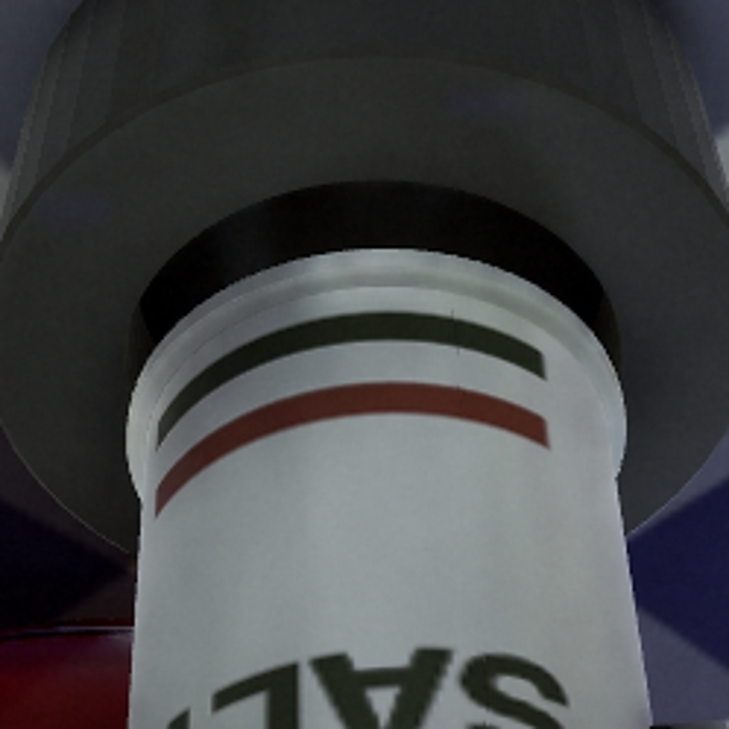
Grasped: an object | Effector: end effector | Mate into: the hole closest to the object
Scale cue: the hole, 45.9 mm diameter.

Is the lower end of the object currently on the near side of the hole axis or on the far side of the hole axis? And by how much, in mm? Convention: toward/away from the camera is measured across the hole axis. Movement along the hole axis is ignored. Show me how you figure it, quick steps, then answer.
Leading end at (378, 429), hole at (375, 376)
Gap along the axis ≈ 4.2 mm
Pushed straight in, it lands at (377, 397)
Its miss has a component of 20.5 px to the far side
Scale that way ≈ 7.58 px/mm
Offset = 20.5 / 7.58 = 2.7 mm
=> Far side, 2.7 mm
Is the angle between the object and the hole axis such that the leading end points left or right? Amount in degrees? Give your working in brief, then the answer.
Leading end at (378, 429)
20 mm back along its center line: (385, 602)
If it were straight, that would be at (383, 604)
The difference has a component of 2.2 px right
At about 12.06 px/mm, that's 2.2 / 12.06 = 0.2 mm
Its rear end leans asin(0.2 / 20) = 1° that way, so its leading end points left
=> Left, 1°
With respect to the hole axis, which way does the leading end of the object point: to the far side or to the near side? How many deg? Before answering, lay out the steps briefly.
If it were straight, the object would be seen about 46° from end-on
It's seen about 46° from end-on
Its rear end leans 46 - 46 = 0°
=> 0°
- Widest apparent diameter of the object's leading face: 493 px
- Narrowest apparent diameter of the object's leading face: 344 px
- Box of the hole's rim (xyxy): [124, 180, 619, 536]
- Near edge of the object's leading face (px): (372, 239)
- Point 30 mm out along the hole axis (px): (383, 641)
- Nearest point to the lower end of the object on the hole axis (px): (376, 409)
